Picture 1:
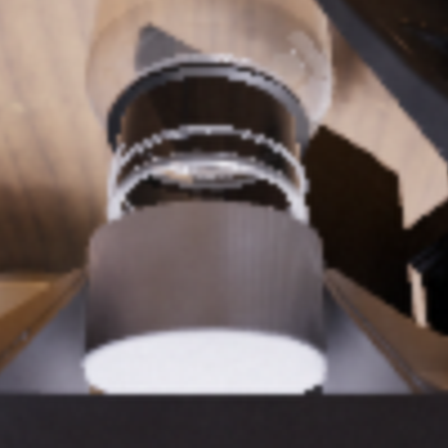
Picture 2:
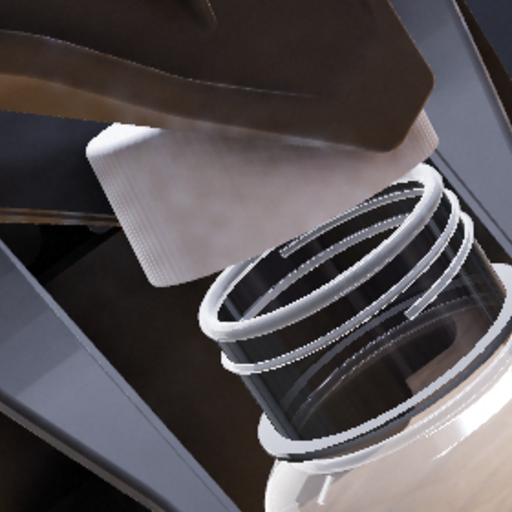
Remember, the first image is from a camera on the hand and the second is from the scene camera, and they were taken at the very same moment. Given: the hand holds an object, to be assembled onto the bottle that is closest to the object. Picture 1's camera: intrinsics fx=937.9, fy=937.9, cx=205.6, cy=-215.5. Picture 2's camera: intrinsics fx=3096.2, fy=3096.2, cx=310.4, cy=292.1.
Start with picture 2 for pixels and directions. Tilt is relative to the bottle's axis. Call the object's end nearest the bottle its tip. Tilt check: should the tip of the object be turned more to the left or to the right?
right
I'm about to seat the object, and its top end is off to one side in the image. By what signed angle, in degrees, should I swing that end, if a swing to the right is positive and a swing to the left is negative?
-6°
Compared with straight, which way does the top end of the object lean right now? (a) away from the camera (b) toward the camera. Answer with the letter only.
a
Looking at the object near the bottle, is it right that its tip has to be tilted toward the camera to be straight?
No
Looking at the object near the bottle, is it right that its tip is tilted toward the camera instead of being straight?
Yes
